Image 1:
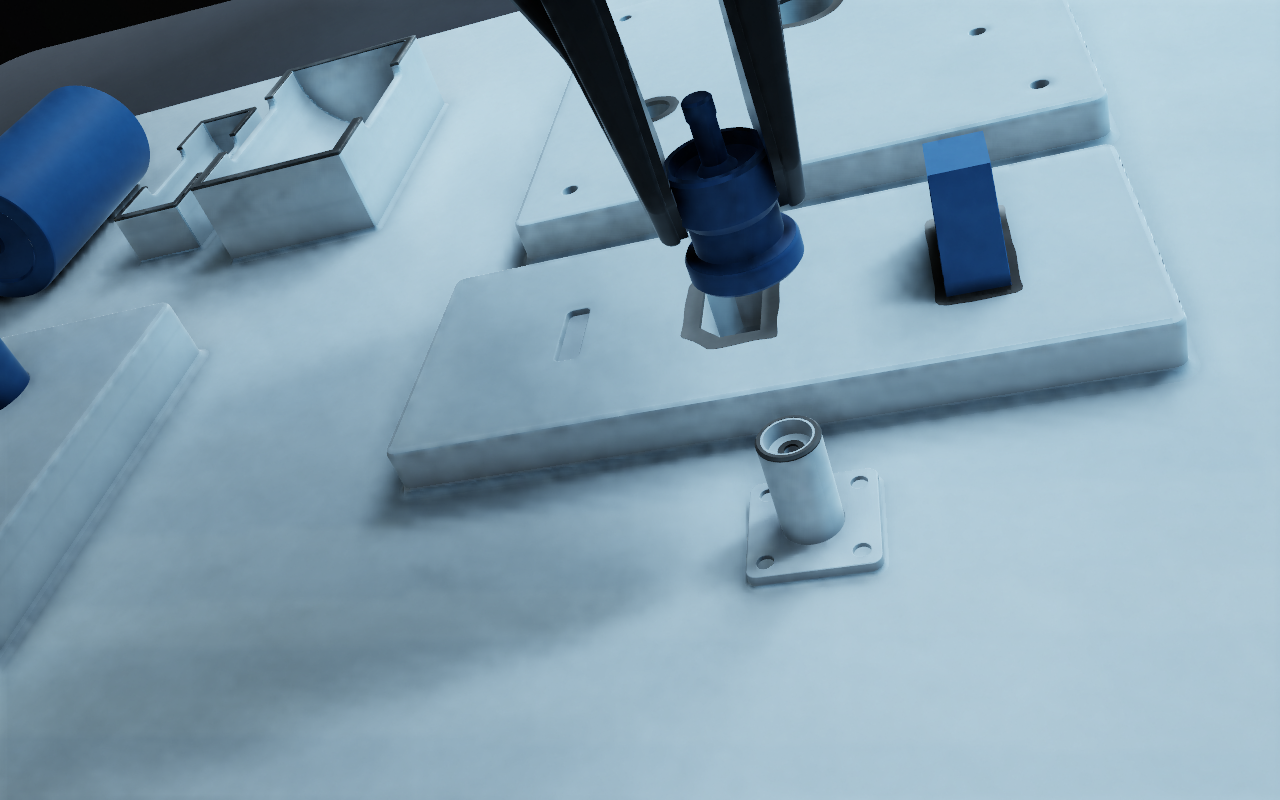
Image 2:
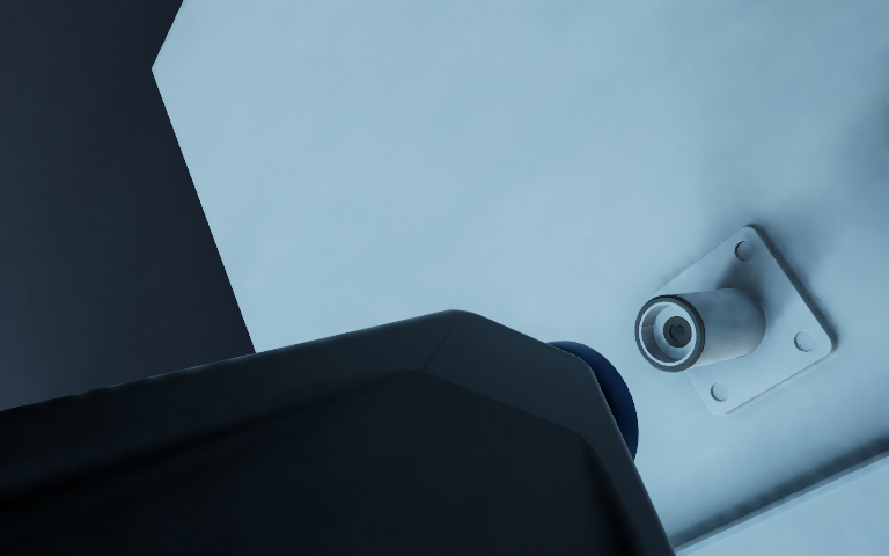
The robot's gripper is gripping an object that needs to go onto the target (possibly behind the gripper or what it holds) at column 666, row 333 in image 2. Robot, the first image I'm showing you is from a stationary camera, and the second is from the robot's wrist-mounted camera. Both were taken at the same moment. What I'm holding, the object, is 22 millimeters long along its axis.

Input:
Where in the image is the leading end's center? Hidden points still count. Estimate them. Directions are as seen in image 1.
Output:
(747, 264)
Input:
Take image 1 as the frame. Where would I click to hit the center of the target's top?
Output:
(787, 435)
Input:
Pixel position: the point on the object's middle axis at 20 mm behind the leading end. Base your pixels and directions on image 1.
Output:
(699, 111)
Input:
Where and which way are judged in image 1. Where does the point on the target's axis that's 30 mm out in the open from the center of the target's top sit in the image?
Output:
(725, 230)
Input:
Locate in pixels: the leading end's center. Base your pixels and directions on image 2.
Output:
(572, 419)
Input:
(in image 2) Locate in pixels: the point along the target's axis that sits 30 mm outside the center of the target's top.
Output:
(473, 367)
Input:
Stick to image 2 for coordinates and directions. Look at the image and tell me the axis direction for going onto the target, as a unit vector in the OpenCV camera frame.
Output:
[0.72, -0.04, 0.69]
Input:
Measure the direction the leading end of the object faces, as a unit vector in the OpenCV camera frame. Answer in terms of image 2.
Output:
[0.71, -0.03, 0.70]
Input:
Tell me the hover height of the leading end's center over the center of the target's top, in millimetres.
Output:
21.4 mm
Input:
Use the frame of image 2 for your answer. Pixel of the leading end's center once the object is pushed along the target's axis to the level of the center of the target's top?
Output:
(696, 385)
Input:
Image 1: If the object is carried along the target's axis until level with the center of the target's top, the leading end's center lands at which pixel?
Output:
(788, 403)
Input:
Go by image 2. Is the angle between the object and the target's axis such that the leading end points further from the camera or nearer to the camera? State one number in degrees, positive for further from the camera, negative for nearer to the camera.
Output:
+0.6
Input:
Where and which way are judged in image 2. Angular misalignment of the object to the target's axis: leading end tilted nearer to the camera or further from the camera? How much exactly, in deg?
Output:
Further, 0.6 degrees
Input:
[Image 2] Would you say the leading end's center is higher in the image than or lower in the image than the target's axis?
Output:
Lower
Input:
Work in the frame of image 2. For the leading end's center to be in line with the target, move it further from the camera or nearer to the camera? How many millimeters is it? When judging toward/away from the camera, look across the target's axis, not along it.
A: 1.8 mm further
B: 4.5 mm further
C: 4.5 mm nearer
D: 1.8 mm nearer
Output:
A
